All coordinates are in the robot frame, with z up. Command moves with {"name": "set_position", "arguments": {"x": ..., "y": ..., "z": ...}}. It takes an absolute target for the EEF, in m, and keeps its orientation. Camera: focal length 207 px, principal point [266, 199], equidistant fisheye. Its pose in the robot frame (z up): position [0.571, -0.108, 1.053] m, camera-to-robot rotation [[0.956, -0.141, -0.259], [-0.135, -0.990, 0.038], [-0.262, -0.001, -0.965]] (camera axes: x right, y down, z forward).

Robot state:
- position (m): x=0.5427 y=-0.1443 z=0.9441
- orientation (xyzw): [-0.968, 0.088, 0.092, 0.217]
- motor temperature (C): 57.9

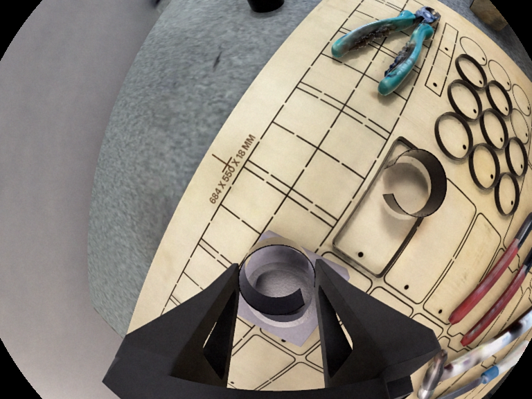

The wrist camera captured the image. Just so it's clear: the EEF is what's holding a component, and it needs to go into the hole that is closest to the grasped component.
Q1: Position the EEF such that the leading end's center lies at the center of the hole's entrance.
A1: {"name": "set_position", "arguments": {"x": 0.5393, "y": -0.1717, "z": 0.9307}}
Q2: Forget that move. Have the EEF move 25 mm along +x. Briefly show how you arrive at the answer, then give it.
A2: Now at x=0.5427 y=-0.1443 z=0.9441
Move by x=0.0250 y=0.0000 z=0.0000
x: 0.5427 + 0.0250 = 0.5677
y: -0.1443 + 0.0000 = -0.1443
z: 0.9441 + 0.0000 = 0.9441
Final answer: {"name": "set_position", "arguments": {"x": 0.5677, "y": -0.1443, "z": 0.9441}}
